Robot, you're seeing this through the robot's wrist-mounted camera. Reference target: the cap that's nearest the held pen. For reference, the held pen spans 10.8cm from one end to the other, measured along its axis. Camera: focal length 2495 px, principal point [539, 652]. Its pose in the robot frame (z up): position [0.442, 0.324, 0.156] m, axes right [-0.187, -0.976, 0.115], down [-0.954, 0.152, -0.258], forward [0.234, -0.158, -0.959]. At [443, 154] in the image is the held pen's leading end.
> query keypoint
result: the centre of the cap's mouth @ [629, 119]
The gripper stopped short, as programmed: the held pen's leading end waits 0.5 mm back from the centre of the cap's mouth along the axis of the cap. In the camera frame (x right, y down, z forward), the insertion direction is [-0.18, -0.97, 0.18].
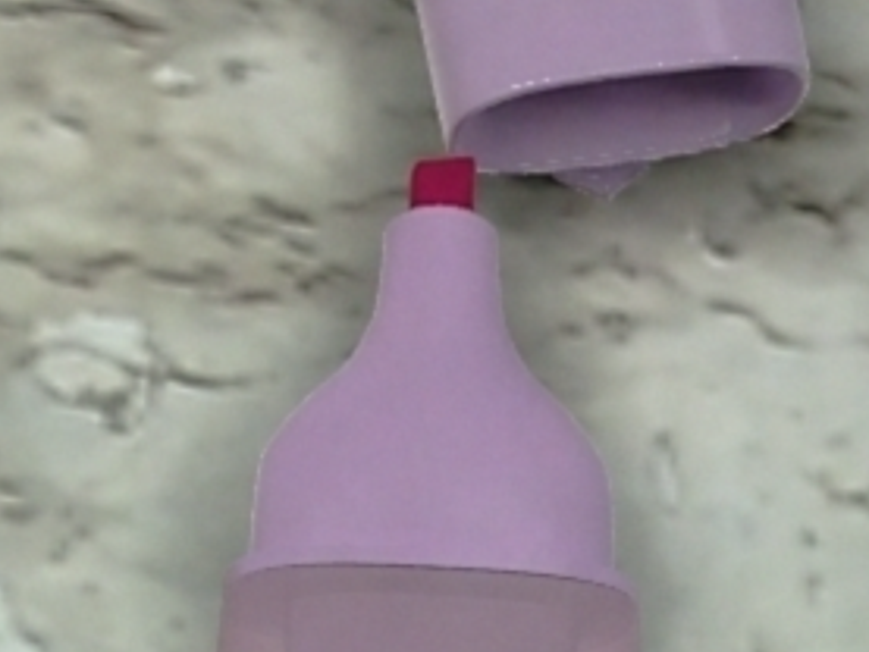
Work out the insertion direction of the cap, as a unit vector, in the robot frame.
[1.00, 0.00, 0.05]
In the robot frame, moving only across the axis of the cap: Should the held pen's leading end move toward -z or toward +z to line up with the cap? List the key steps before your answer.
Move to the right ≈ 12.2 mm, along [-0.01, -0.98, 0.20]
Move away from the viewer ≈ 1.5 mm, along [0.05, -0.20, -0.98]
z: 12.2 × 0.2 + 1.5 × -0.98 = 1.0 mm
So: +z
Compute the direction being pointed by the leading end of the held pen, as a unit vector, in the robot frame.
[0.97, -0.21, -0.09]
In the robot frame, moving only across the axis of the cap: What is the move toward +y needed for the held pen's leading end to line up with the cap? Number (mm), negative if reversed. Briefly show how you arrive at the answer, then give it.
Move to the right ≈ 12.2 mm, along [-0.01, -0.98, 0.20]
Move away from the viewer ≈ 1.5 mm, along [0.05, -0.20, -0.98]
y: 12.2 × -0.98 + 1.5 × -0.2 = -12.3 mm
So: -12.3
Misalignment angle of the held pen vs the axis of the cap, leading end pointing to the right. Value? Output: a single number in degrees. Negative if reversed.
10
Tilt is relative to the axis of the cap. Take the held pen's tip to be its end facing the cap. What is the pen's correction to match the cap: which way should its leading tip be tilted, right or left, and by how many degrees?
Left, 10 degrees
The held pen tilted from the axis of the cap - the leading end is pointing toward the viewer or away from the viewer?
away
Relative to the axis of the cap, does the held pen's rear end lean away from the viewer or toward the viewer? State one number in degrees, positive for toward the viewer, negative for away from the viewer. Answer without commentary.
10
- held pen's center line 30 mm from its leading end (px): [432, 590]
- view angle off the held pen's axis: 58 degrees
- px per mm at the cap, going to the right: 15.6
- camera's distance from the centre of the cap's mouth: 16.4 cm
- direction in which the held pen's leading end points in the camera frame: [0.01, -0.94, 0.35]
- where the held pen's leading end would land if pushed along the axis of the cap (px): [442, 148]
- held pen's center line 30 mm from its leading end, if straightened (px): [527, 606]
